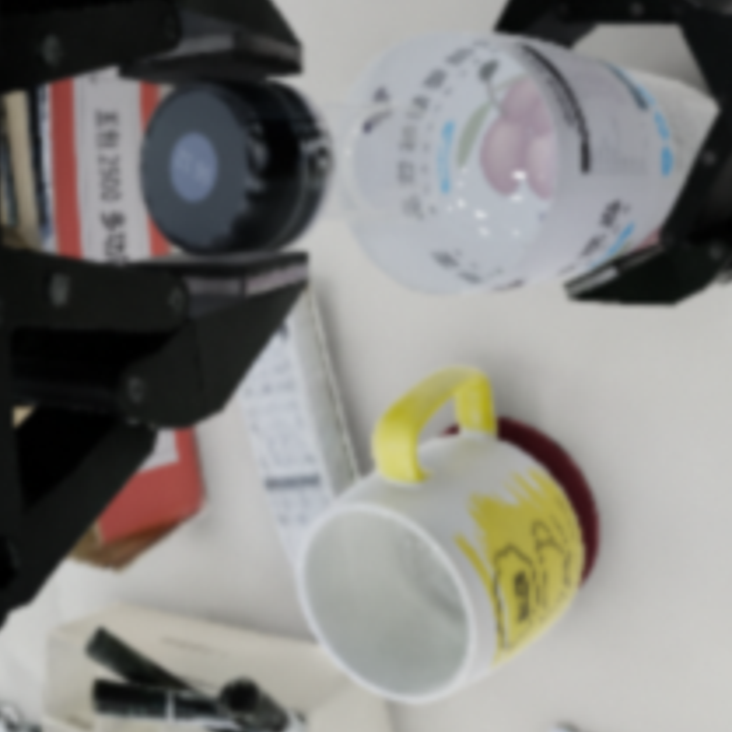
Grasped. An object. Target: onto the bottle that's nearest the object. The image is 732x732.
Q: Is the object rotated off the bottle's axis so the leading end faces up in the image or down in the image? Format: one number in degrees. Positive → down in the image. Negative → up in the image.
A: 0
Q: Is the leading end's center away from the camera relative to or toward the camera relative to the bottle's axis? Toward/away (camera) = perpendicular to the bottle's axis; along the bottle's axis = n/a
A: toward
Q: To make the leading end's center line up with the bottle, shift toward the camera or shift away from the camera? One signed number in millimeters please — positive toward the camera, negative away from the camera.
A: -1.7
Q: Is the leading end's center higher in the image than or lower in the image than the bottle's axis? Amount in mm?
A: lower, 0.8 mm
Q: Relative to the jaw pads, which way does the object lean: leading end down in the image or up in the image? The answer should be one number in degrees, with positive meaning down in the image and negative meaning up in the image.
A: 1
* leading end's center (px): [268, 165]
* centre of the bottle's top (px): [338, 160]
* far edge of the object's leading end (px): [207, 166]
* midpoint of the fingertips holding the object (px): [241, 166]
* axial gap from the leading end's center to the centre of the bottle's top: 23.2 mm
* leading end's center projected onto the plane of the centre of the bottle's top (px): [344, 164]
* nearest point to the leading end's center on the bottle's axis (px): [261, 161]
